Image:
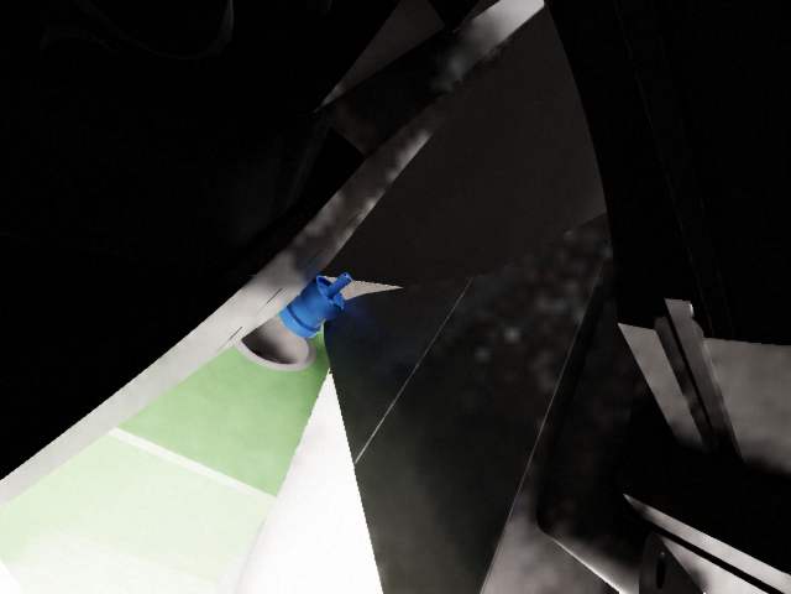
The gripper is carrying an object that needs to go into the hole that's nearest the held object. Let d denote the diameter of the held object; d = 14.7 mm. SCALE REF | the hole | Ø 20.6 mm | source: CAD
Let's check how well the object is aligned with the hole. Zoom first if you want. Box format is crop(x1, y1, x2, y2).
crop(230, 230, 410, 410)
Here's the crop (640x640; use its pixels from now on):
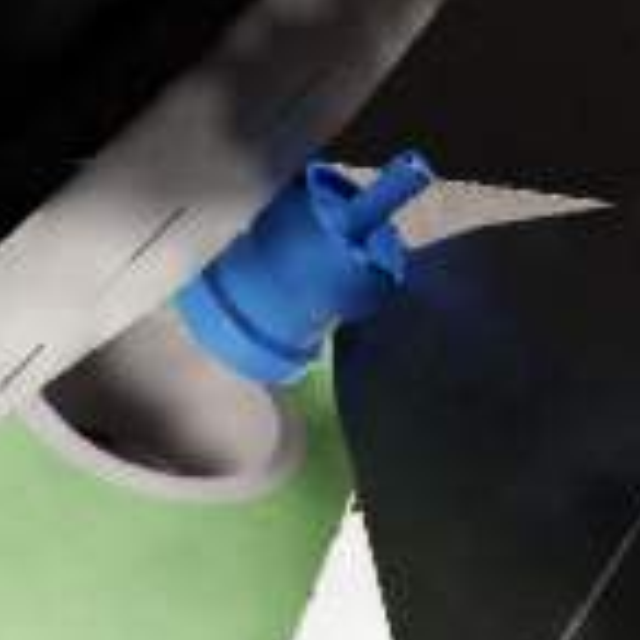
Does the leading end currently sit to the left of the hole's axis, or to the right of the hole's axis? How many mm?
right, 2.2 mm
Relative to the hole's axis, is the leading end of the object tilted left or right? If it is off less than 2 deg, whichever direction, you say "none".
left
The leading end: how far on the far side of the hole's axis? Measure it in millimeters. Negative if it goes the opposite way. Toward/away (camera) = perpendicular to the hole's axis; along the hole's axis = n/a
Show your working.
Leading end at (238, 322), hole at (165, 389)
Gap along the axis ≈ 5.6 mm
Pushed straight in, it lands at (208, 369)
Its miss has a component of 37.2 px to the far side
Scale that way ≈ 6.46 px/mm
Offset = 37.2 / 6.46 = 5.8 mm
Answer: +5.8
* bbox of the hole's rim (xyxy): [31, 312, 279, 478]
